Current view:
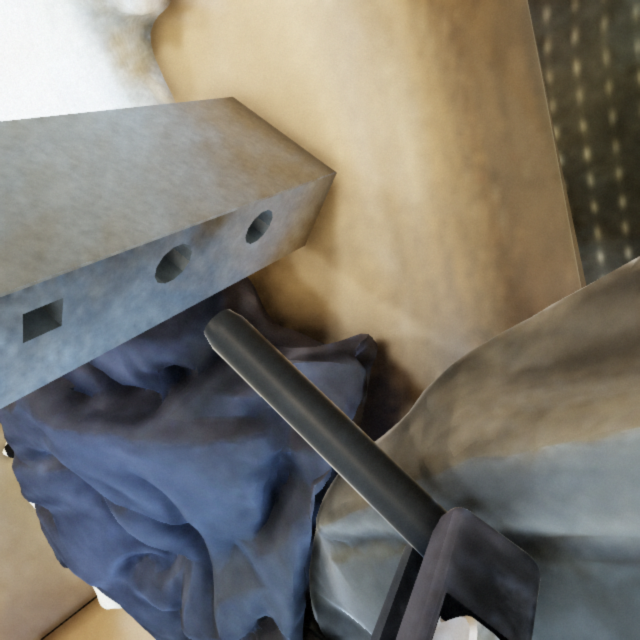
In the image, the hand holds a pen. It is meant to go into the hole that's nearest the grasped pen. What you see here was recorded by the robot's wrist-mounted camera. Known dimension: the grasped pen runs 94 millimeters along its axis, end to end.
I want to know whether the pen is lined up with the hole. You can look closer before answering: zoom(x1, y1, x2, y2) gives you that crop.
zoom(100, 220, 340, 460)
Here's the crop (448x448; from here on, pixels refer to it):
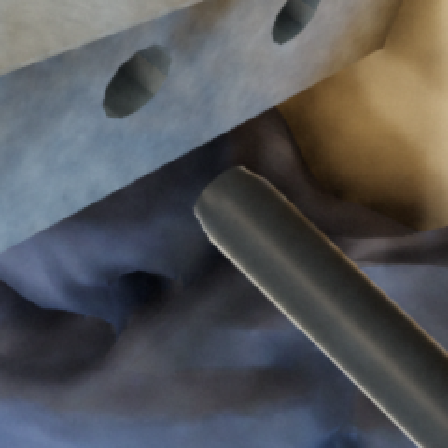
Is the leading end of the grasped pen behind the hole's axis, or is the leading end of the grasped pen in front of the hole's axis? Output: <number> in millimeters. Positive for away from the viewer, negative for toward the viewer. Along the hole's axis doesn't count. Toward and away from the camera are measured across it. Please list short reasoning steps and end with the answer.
Leading end at [219, 190], hole at [137, 82]
Gap along the axis ≈ 18.9 mm
Pushed straight in, it lands at [122, 109]
Its miss has a component of 6.8 px away from the viewer
Scale that way ≈ 3.53 px/mm
Offset = 6.8 / 3.53 = 1.9 mm
Answer: 1.9
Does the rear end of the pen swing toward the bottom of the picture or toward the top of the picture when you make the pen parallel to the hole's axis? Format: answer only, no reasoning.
Up
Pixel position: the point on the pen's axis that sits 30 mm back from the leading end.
[375, 343]
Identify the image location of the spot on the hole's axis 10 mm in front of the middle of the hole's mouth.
[189, 124]
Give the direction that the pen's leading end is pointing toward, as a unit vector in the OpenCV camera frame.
[-0.72, -0.66, 0.22]
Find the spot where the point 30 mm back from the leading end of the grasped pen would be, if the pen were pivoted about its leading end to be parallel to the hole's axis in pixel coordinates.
[385, 331]
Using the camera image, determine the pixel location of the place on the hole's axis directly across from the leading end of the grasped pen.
[235, 163]
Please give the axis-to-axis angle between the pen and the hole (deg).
4°
